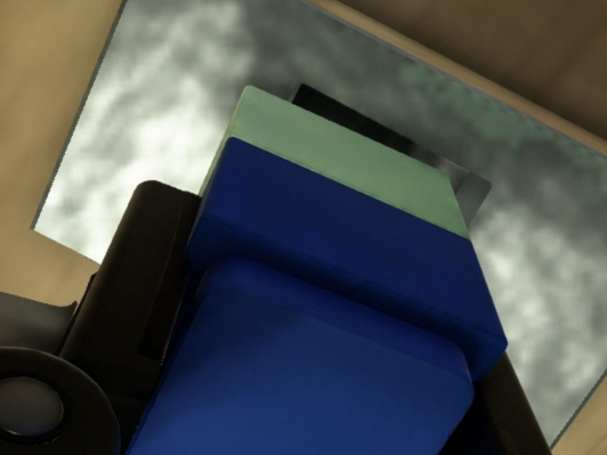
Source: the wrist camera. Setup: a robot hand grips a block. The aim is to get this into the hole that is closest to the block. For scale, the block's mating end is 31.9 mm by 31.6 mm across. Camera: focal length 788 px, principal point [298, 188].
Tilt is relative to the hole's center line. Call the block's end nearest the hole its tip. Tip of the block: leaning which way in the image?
Left

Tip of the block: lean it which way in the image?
Right

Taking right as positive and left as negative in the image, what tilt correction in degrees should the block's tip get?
7°

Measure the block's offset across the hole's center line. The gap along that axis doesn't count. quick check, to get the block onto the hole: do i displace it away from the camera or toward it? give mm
away from the camera, 1.2 mm

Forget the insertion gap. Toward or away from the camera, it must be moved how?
Away from the camera

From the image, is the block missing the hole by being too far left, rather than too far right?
Yes

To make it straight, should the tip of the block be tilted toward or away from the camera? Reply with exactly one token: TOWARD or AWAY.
AWAY

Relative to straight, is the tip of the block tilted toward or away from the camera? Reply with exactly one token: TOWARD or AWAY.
TOWARD

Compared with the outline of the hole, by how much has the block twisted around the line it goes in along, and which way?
Anticlockwise, 2°.

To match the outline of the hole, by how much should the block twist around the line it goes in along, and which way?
Clockwise, 2°.
